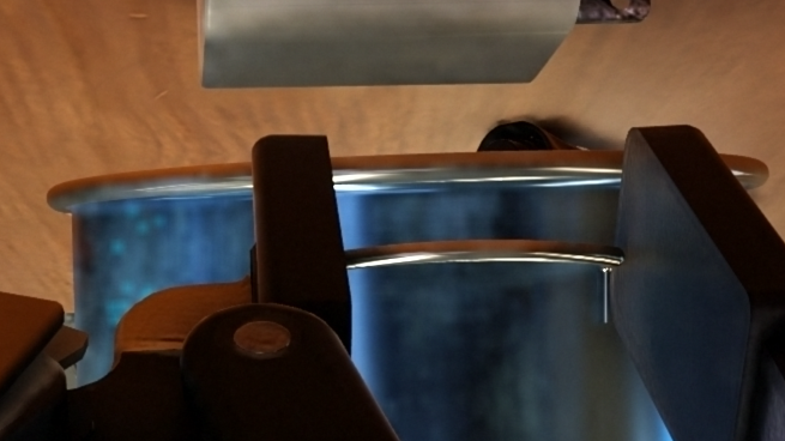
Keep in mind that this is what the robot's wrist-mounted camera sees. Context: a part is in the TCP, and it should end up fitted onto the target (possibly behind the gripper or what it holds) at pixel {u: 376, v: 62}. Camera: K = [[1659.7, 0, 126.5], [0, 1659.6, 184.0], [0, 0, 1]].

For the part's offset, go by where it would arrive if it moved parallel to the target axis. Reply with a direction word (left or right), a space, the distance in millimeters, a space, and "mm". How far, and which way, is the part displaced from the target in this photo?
right 1.7 mm
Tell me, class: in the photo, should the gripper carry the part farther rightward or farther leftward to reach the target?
It should carry it farther leftward.
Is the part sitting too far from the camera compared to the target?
Yes
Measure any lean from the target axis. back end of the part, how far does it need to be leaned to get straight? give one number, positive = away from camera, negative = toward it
-9°
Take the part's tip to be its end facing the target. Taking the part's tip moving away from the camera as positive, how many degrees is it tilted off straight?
-9°
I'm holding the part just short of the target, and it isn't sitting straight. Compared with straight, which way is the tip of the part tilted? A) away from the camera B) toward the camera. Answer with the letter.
B
